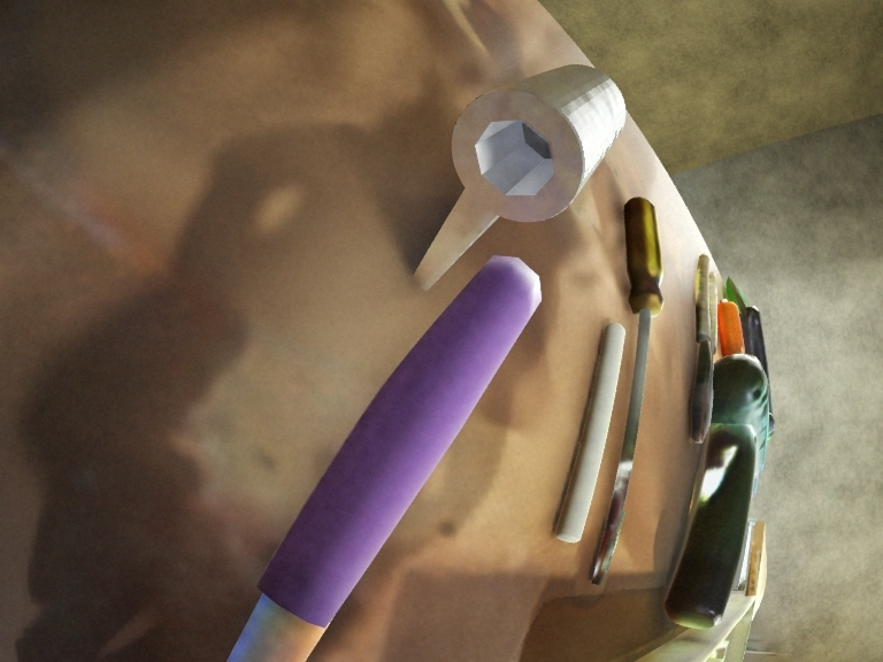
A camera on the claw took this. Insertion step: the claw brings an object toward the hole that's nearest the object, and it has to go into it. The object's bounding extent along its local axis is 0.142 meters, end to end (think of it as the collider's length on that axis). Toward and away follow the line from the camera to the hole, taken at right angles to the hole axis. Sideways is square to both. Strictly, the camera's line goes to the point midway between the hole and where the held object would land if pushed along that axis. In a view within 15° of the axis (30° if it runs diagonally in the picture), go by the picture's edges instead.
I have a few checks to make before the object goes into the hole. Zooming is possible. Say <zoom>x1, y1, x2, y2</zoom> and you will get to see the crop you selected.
<zoom>280, 80, 710, 510</zoom>
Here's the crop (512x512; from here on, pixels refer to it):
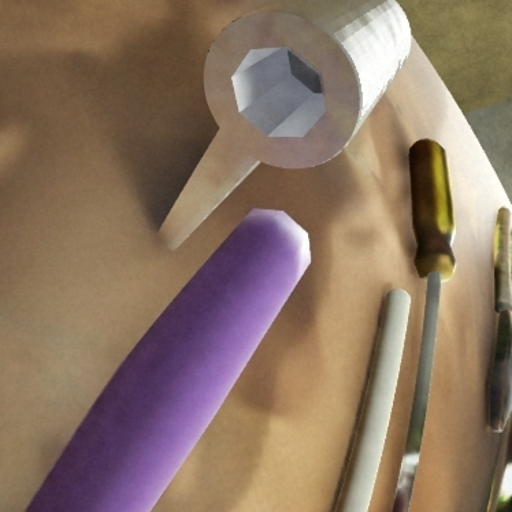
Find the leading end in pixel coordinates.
(273, 242)
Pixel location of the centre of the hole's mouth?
(277, 93)
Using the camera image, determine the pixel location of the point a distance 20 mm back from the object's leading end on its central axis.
(212, 326)
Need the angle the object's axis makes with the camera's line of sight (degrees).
42
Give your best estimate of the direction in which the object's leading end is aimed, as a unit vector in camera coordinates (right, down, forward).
[0.50, -0.61, 0.61]
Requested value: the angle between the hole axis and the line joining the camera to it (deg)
29
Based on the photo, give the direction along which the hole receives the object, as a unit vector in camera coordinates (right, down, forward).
[0.51, -0.61, 0.61]
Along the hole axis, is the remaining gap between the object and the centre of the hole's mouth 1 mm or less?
No
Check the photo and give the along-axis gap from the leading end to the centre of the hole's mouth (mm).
5.9
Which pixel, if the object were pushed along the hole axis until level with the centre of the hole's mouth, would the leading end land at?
(287, 223)
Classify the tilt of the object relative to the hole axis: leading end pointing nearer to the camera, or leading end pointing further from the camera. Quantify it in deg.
0 degrees
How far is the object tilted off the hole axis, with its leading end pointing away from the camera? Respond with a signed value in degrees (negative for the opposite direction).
0
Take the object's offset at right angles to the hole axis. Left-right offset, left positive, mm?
-14.6 mm
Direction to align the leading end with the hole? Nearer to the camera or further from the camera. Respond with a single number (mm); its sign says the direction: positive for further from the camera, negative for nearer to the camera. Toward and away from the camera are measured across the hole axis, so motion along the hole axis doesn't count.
-16.9
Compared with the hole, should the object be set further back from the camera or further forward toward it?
Further forward
